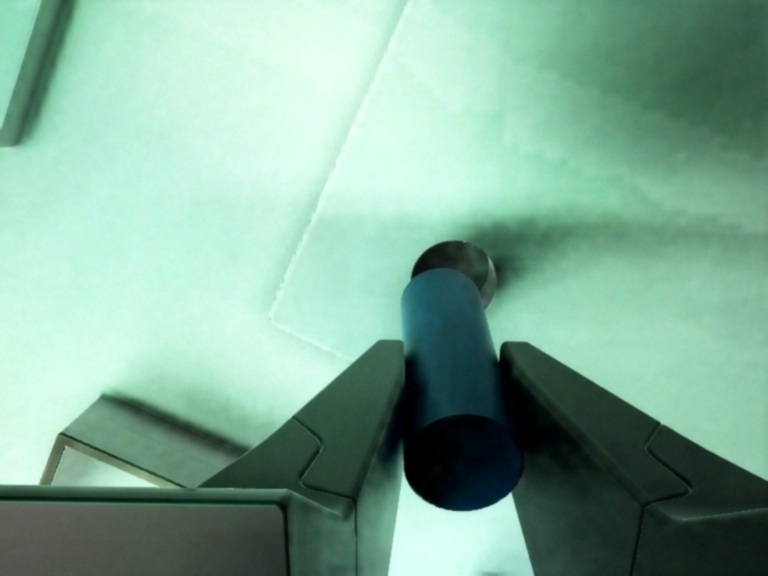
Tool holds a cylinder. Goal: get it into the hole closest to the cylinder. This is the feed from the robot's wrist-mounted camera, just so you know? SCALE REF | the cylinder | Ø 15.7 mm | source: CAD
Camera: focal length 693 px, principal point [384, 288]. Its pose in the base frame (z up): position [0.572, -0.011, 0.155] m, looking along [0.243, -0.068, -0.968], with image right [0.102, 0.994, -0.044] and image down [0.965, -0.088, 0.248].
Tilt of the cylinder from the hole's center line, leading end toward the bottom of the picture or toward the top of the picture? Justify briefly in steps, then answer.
Leading end at [440, 304]
30 mm back along its center line: [452, 387]
If it were straight, that would be at [447, 357]
The difference has a component of 31.2 px toward the bottom of the picture
At about 6.1 px/mm, that's 31.2 / 6.1 = 5.1 mm
Its back end leans asin(5.1 / 30) = 10° that way, so its leading end points toward the top of the picture
Answer: Up
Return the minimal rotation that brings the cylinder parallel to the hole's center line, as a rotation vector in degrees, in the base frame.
[1, -10, 0]
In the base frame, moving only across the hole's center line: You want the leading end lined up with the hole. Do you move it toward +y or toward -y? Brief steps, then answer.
Move to the right ≈ 2.6 mm, along [0.10, 0.99, 0.00]
Move toward the bottom of the picture ≈ -3.4 mm, along [0.99, -0.10, 0.00]
y: 2.6 × 0.99 + -3.4 × -0.1 = 2.9 mm
Answer: +y
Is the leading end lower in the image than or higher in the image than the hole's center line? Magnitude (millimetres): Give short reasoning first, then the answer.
Leading end at [440, 304], hole at [453, 282]
Gap along the axis ≈ 4.1 mm
Pushed straight in, it lands at [439, 298]
Its miss has a component of 16.6 px toward the bottom of the picture
Scale that way ≈ 4.85 px/mm
Offset = 16.6 / 4.85 = 3.4 mm
Answer: 3.4 mm lower
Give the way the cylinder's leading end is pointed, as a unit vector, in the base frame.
[-0.17, -0.01, -0.98]
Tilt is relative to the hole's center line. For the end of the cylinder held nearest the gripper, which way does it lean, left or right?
right
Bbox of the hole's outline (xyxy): [411, 240, 496, 322]
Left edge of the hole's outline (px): [410, 281]
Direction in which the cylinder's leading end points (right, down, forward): [0.01, -0.41, 0.91]
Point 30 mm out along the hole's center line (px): [463, 328]
